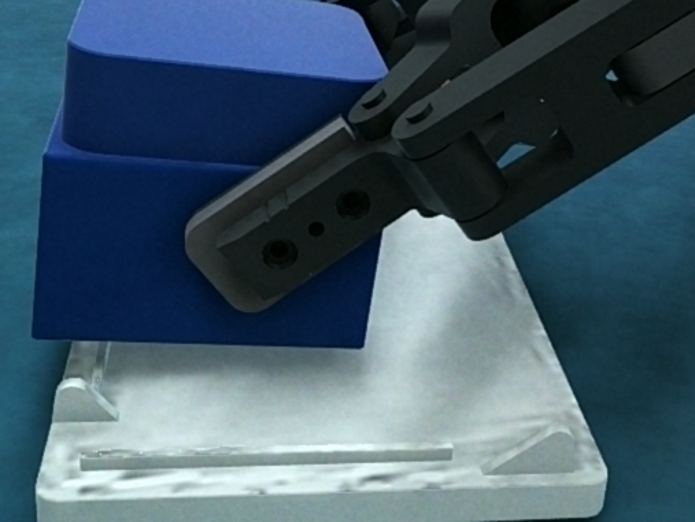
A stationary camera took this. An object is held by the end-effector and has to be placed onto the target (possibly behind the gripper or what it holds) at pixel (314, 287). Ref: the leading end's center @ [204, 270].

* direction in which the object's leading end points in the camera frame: [-0.19, 0.93, 0.31]

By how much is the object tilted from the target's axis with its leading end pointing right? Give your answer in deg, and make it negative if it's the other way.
-5

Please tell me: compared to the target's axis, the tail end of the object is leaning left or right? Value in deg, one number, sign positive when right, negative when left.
5

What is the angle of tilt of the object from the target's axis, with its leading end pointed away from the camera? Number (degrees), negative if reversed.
-2

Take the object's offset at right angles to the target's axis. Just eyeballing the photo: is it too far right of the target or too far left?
It's too far left.
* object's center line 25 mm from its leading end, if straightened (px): [205, 168]

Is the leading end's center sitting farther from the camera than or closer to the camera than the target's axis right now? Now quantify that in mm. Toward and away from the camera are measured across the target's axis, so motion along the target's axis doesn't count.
4.0 mm closer

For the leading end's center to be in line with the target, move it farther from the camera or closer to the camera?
farther
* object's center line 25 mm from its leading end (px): [216, 167]
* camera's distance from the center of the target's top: 26.9 cm

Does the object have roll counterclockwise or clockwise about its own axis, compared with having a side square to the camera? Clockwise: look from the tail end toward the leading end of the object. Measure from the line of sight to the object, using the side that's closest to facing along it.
counterclockwise
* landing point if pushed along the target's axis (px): [204, 297]

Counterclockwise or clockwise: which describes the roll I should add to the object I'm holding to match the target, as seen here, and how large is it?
Clockwise, 2°.

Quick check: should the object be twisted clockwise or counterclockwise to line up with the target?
clockwise
